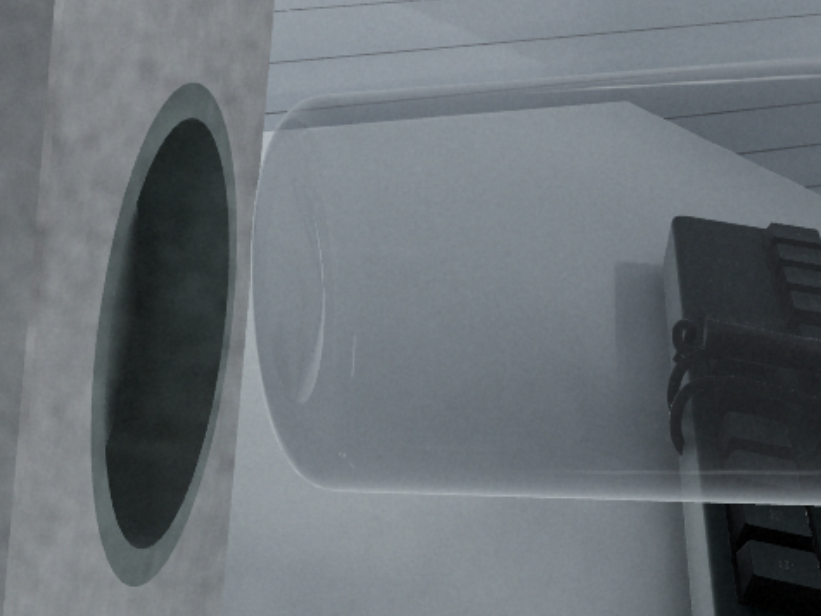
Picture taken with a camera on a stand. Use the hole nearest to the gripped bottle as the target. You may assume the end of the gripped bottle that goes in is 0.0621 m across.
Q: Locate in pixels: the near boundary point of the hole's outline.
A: (110, 327)
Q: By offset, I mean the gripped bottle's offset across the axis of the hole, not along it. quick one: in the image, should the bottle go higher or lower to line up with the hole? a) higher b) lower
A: b
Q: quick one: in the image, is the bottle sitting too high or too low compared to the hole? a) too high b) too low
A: a
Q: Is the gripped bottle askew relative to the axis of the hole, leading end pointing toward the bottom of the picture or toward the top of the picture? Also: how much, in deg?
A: down, 8°
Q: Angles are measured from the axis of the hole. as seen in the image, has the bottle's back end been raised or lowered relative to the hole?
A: it's been raised.
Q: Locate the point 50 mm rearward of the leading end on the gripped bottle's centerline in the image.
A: (623, 283)
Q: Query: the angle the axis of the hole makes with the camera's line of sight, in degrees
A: 75°
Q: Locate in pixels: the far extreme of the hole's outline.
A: (224, 333)
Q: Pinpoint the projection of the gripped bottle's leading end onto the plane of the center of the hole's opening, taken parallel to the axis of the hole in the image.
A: (212, 281)
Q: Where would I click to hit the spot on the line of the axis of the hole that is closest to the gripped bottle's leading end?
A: (266, 342)
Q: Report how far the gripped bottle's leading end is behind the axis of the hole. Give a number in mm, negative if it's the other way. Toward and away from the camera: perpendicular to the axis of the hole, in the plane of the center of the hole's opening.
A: 20
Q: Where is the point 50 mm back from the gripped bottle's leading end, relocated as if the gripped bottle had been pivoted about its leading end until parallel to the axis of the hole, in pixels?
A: (622, 329)
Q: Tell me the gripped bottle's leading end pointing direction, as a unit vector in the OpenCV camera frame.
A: [-0.94, 0.06, 0.33]
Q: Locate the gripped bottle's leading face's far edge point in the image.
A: (338, 297)
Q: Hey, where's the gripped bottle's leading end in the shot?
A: (296, 291)
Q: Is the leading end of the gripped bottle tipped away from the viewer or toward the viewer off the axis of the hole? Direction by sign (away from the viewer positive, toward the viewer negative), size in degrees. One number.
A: 5
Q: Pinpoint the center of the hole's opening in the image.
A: (175, 330)
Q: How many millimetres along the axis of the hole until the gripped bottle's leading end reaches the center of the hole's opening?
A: 14 mm
